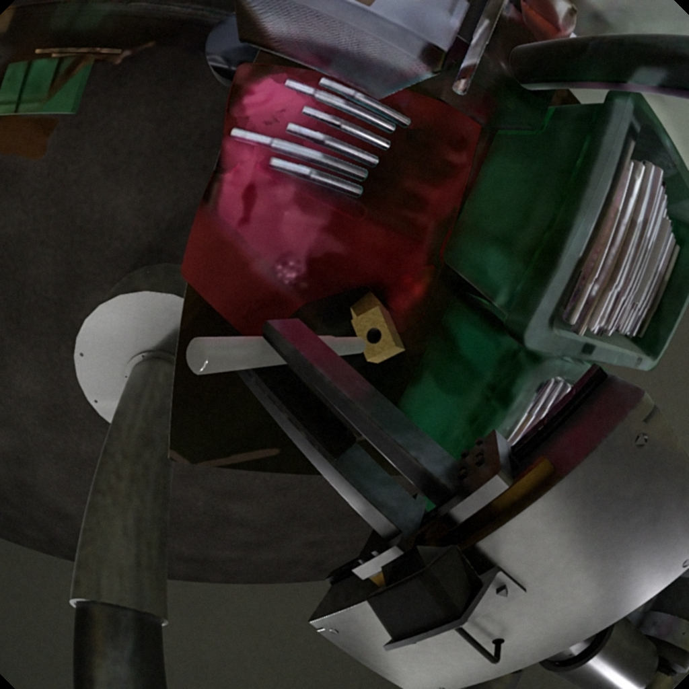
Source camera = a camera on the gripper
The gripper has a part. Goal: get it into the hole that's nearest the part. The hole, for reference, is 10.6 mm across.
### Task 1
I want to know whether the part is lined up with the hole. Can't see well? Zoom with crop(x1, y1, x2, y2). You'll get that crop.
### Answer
crop(310, 290, 410, 390)
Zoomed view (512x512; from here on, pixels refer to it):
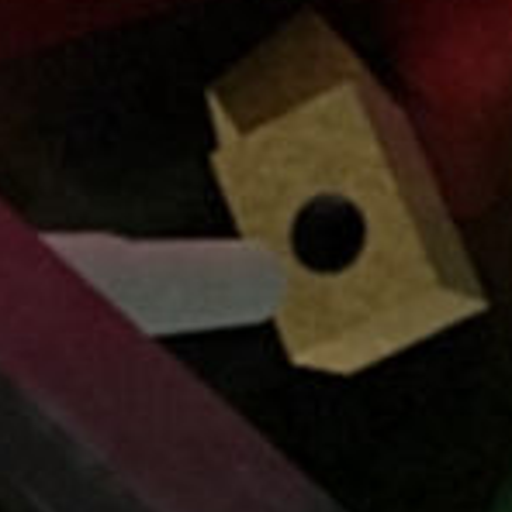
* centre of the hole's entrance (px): (327, 234)
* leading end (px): (253, 281)
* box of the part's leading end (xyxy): [216, 241, 290, 321]
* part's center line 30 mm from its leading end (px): (138, 289)
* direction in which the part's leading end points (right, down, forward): [0.44, -0.03, 0.90]
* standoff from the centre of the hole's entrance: 25.9 mm
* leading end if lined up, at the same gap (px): (250, 203)
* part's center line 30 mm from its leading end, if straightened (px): (137, 247)
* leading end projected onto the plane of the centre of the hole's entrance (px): (331, 304)
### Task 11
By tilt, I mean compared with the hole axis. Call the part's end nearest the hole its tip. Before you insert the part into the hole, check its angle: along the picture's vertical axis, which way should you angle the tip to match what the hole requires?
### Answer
Down
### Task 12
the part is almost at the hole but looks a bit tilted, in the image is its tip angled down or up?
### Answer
its tip is angled up.
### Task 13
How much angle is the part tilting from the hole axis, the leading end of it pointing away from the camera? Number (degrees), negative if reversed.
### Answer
3
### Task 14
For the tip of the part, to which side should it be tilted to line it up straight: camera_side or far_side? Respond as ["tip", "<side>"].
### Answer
["tip", "camera_side"]
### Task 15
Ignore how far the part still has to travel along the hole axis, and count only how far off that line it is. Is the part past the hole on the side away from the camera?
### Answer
No
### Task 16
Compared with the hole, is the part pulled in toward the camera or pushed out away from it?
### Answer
Pulled in
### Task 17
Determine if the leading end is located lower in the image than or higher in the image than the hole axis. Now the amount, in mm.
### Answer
lower, 8.9 mm
